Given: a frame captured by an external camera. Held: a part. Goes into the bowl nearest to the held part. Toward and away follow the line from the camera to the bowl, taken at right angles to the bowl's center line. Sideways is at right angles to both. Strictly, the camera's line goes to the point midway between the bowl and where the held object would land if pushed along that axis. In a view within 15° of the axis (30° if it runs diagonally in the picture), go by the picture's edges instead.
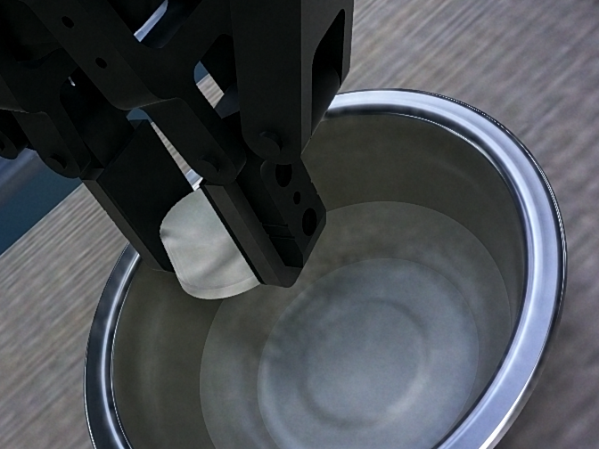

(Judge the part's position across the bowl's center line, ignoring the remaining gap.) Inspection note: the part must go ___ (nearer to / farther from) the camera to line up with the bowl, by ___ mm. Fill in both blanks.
Nearer to, 9.6 mm
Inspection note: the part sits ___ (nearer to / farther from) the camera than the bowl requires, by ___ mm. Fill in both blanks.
Farther from, 9.6 mm
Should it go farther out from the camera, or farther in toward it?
Farther in toward the camera, 9.6 mm.
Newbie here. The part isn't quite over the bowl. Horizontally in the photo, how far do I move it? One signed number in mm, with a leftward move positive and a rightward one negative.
-7.4 mm
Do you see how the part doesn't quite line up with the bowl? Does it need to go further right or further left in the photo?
It needs to go further right.
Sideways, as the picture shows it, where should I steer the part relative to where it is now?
Further right
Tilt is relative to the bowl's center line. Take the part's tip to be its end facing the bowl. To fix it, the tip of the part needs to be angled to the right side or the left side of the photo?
It needs to be angled to the right side.
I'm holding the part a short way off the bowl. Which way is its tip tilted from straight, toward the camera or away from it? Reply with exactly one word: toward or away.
toward
